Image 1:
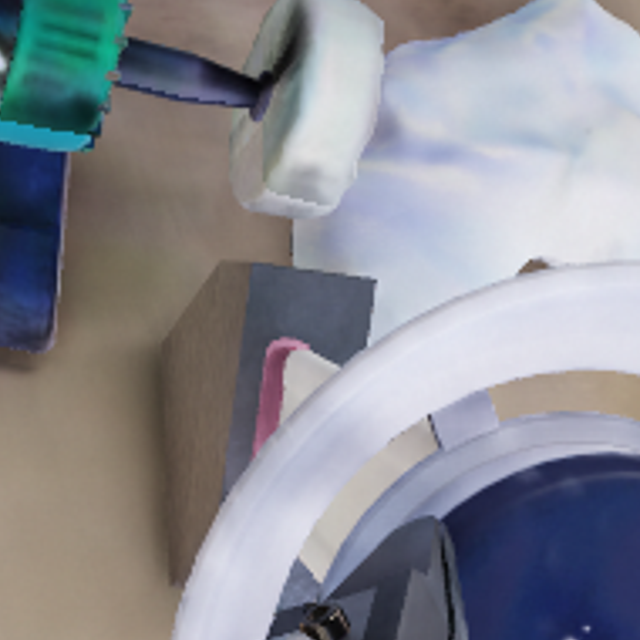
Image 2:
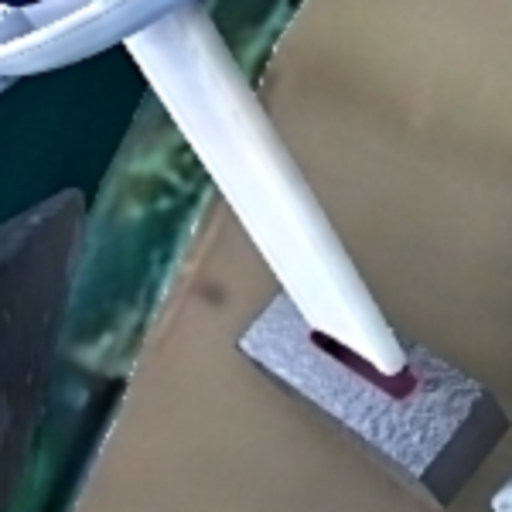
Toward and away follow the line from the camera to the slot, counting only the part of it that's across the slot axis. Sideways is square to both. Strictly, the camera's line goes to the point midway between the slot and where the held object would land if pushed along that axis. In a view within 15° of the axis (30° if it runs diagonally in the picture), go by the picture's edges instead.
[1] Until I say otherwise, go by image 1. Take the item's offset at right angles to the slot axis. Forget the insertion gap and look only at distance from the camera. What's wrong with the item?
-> Too close to the camera.
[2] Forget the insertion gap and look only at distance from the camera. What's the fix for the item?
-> Move it away from the camera.
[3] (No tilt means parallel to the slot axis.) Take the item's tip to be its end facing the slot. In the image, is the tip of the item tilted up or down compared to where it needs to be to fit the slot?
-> up
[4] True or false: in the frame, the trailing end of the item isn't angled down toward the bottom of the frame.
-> False
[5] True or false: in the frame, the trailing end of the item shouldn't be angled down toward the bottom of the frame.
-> True
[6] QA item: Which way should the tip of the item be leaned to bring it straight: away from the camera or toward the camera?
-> The tip should be leaned 5° toward the camera.
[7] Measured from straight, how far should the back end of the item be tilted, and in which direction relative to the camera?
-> 5°, away from the camera
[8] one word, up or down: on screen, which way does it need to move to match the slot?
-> down
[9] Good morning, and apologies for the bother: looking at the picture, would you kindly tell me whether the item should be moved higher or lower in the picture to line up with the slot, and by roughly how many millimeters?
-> Lower, by 2 mm
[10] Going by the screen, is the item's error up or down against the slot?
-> The error is up on the screen.
